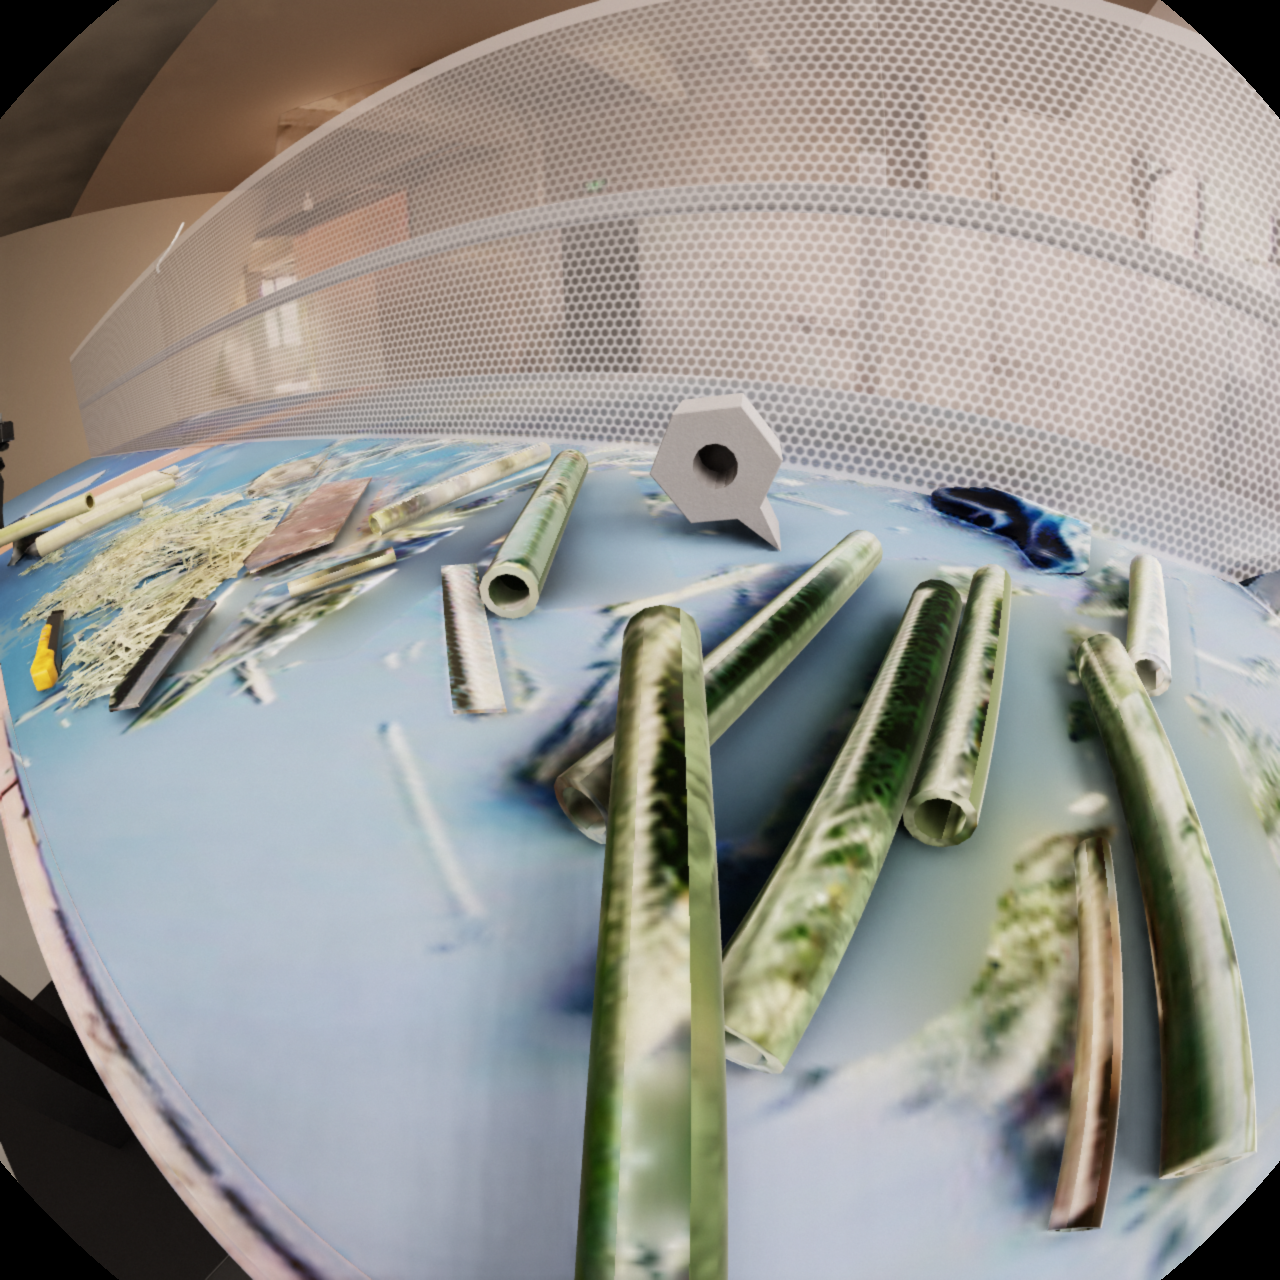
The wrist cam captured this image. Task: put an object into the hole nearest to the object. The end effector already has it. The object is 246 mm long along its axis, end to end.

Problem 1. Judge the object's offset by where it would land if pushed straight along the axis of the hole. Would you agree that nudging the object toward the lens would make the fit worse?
No

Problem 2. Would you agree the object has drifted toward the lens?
No

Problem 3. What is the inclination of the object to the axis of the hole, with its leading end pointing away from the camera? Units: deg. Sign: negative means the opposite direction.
-3

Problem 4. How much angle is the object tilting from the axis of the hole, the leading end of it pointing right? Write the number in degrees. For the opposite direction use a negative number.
-10

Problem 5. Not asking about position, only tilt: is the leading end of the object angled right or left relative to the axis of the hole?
left
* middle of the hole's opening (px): (715,466)
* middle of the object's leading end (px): (661,638)
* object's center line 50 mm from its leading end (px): (661,761)
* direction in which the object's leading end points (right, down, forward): [0.03, -0.62, 0.79]
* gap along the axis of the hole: 179.8 mm
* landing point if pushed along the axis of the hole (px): (707,474)
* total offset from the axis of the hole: 6.8 mm
